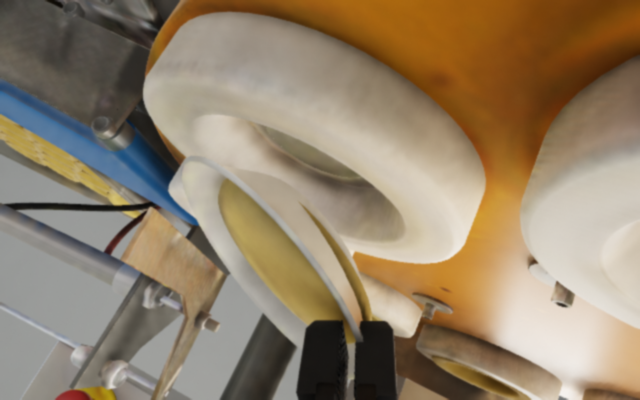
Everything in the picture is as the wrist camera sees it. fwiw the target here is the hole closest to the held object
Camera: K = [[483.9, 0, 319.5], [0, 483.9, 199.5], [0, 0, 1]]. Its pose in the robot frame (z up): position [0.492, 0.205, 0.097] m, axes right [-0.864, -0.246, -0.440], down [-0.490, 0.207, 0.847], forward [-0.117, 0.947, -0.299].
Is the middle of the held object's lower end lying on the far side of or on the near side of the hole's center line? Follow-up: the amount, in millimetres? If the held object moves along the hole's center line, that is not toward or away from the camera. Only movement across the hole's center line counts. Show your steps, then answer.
Leading end at [303, 241], hole at [297, 186]
Gap along the axis ≈ 15.1 mm
Pushed straight in, it lands at [326, 197]
Its miss has a component of 4.3 px to the near side
Scale that way ≈ 1.01 px/mm
Offset = 4.3 / 1.01 = 4.3 mm
=> 4.3 mm to the near side

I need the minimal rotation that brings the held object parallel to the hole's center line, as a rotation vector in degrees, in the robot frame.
[-6, -23, 0]

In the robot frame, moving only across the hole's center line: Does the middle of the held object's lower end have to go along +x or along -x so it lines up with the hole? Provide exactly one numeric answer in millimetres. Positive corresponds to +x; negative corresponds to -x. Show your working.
Move right ≈ -9.2 mm, along [-1.00, -0.10, 0.00]
Move to the far side ≈ 4.3 mm, along [-0.10, 1.00, 0.00]
x: -9.2 × -1.0 + 4.3 × -0.1 = 8.8 mm
=> 8.8

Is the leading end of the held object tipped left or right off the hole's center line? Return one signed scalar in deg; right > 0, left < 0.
22

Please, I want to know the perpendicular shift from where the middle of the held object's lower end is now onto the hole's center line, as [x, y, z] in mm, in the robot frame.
[8.8, 5.1, 0.0]

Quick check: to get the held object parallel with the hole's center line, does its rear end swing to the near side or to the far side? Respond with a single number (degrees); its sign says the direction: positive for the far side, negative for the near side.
9

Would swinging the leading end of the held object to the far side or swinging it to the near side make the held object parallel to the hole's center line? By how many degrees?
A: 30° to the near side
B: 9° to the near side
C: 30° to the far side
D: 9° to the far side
B

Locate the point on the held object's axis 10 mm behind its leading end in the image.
[277, 262]

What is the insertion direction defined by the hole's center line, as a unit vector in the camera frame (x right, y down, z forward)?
[0.44, -0.85, 0.30]

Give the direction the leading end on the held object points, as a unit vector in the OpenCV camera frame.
[0.71, -0.56, 0.41]

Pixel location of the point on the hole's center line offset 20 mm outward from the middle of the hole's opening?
[266, 243]

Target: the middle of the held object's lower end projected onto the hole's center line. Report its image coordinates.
[274, 229]

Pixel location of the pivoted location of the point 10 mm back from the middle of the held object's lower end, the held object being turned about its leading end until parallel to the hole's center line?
[287, 272]

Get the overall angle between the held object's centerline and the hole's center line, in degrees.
24
